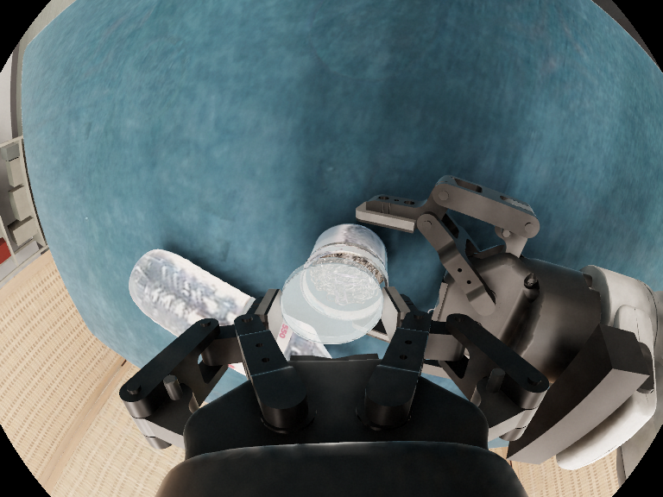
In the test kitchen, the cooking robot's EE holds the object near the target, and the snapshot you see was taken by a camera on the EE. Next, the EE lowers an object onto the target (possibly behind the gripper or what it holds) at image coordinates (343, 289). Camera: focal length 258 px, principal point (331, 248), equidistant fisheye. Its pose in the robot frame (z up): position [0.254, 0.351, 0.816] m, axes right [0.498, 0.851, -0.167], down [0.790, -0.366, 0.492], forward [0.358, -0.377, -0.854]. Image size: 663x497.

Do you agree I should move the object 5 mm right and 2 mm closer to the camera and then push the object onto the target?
No. Tilt the object's tail end 10° left and 6° farther from the camera, pivoting on its leading end. Then make that move, and guide it straight on.
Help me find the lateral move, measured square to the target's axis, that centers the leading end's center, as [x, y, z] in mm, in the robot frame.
[2.1, 5.2, 0.0]
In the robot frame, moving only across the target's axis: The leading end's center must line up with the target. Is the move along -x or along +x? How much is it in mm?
+x, 2 mm
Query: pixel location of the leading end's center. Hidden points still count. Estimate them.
(331, 301)
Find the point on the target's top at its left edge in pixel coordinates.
(299, 279)
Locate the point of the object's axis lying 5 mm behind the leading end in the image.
(331, 306)
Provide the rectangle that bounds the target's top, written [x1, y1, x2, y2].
[300, 250, 388, 321]
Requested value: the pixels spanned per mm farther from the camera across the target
1.2
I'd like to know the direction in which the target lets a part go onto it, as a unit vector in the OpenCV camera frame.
[0.17, -0.49, 0.85]
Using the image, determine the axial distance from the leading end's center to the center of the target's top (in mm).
12 mm
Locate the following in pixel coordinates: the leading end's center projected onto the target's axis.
(340, 301)
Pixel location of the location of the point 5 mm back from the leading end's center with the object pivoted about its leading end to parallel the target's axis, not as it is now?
(330, 307)
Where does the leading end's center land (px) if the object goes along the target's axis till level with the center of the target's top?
(334, 289)
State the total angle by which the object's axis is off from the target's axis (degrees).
11°
